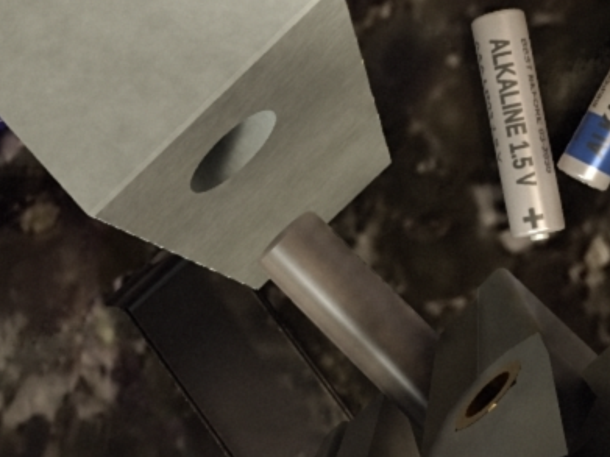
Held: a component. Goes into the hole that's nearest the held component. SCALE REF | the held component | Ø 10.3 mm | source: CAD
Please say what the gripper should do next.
Tilt the component's rear end 5° toward the camera, pivoting on its leading end. Move the component 2.8 mm right and 2.8 mm toward the camera. Then guide it straight in.
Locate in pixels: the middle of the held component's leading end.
[282, 234]
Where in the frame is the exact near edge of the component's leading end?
[278, 231]
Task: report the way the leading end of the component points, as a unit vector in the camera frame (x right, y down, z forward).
[-0.70, -0.70, 0.11]
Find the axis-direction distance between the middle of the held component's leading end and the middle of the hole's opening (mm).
11.9 mm
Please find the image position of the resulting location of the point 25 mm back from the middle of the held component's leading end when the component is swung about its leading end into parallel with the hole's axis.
[415, 375]
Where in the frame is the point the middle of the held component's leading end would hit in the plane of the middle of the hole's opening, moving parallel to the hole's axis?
[222, 171]
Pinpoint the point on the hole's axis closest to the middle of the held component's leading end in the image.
[294, 216]
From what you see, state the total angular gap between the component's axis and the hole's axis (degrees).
5°
